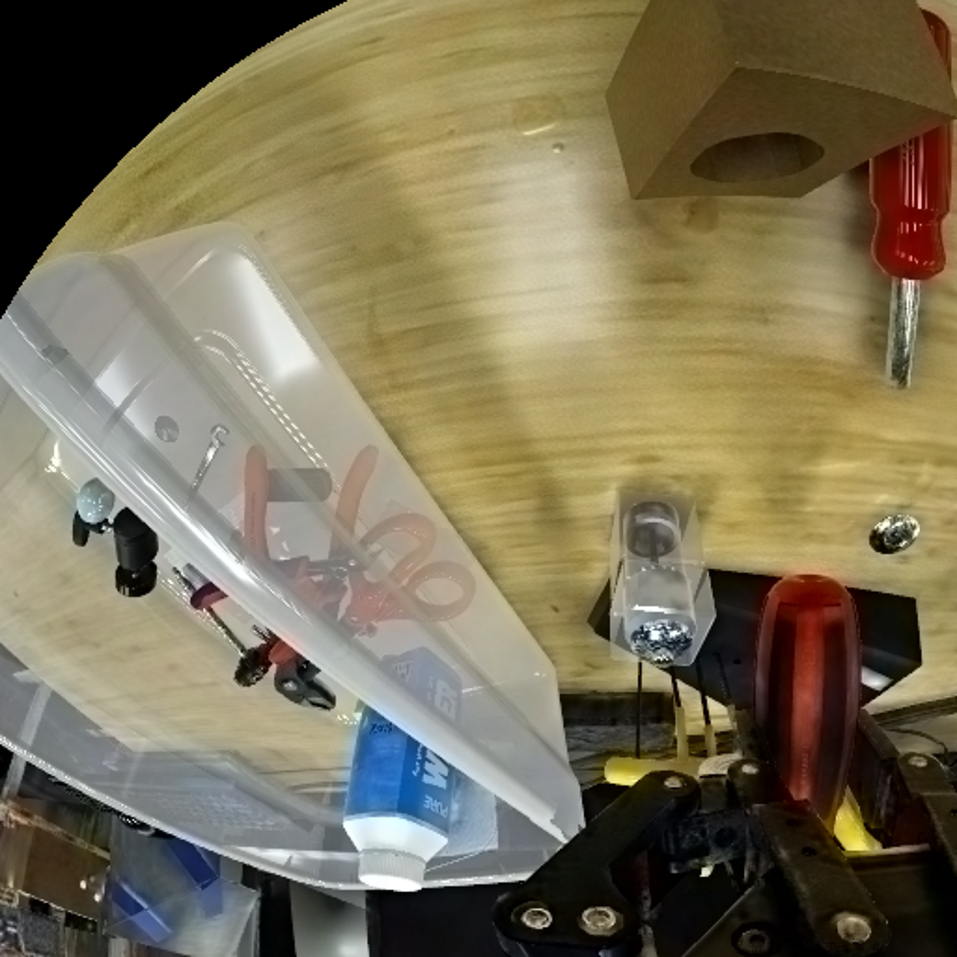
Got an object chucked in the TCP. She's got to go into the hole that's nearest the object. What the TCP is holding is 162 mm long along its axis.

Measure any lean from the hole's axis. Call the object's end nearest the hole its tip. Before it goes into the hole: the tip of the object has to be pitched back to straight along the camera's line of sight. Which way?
Toward the lens

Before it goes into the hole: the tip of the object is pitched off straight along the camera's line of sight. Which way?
Away from the lens

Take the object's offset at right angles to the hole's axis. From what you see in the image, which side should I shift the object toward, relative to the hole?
The right

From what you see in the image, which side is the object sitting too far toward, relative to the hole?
The left

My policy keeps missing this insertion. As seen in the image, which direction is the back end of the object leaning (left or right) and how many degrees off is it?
Left, 6 degrees

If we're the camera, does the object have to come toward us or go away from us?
toward us

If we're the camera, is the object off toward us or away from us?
away from us
